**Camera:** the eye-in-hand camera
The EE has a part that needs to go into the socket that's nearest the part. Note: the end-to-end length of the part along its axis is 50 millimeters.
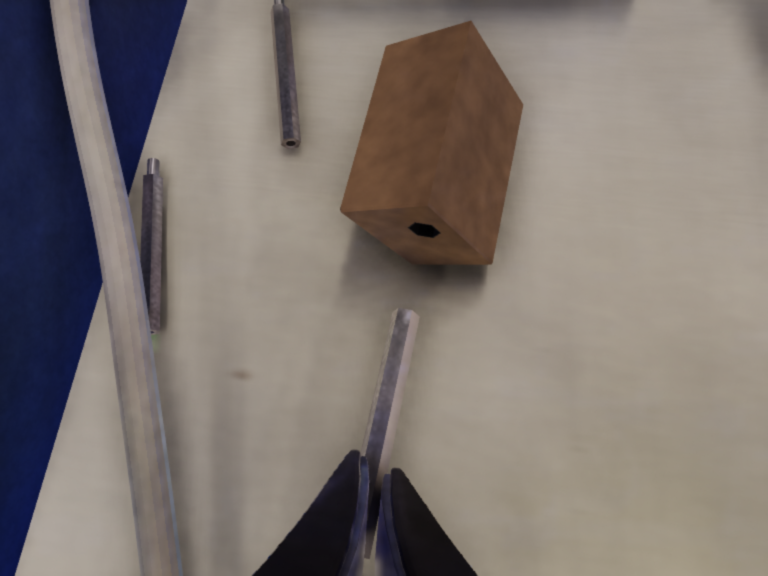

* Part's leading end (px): (406, 314)

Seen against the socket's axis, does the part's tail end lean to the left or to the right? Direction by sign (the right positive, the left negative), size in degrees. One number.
1
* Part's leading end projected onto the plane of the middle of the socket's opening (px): (425, 231)
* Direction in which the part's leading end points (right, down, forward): [0.21, -0.89, 0.40]
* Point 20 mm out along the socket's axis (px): (402, 322)
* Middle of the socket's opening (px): (424, 230)
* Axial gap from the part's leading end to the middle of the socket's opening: 18 mm

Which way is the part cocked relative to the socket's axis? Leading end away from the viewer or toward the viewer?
Away

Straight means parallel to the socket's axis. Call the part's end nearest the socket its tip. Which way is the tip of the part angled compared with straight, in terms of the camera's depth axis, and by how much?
Away from the camera, 8°
